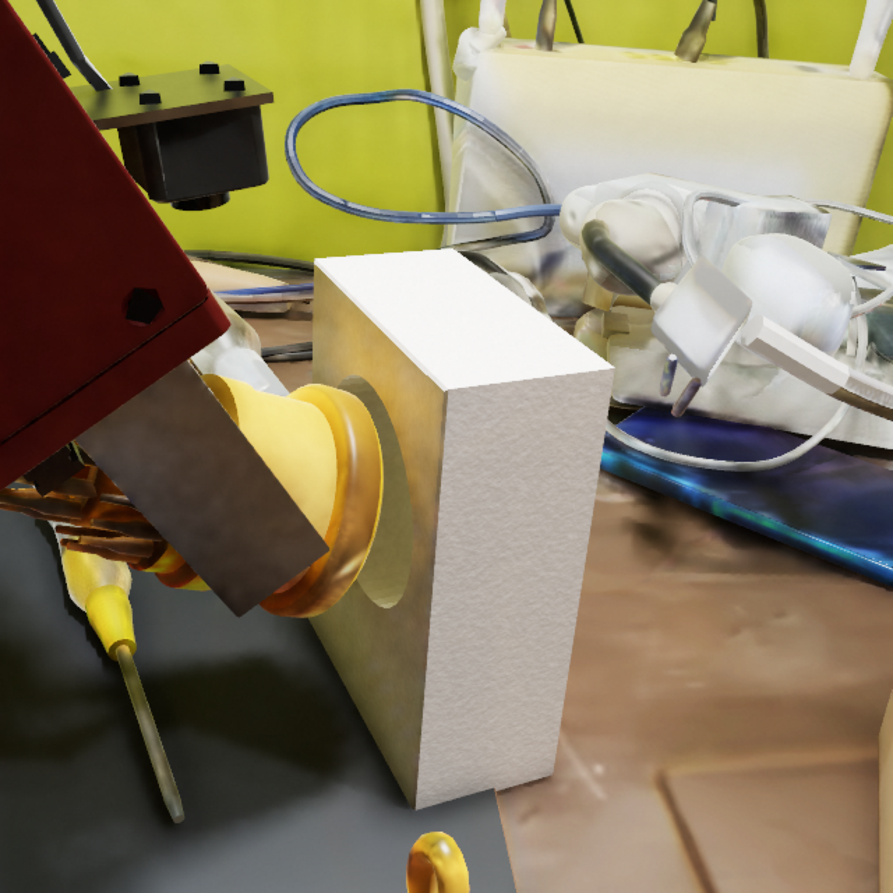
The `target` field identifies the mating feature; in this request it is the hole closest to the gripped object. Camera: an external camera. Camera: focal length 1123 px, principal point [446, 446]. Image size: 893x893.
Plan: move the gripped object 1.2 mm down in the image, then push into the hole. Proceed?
No. That move goes the wrong way. Swing the gripped object's back end 17° down in the image and 15° away from the camera, pivoting on its leading end. Shift the gripped object 1.2 mm up in the image. Then guide it straight in.
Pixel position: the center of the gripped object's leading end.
[323, 503]
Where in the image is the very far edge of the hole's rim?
[331, 497]
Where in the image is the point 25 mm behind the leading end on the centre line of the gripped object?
[231, 487]
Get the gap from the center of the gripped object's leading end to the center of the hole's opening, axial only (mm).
11.5 mm
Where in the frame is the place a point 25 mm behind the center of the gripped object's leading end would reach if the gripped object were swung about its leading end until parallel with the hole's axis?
[223, 519]
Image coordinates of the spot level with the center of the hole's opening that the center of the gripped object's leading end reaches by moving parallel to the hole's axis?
[367, 496]
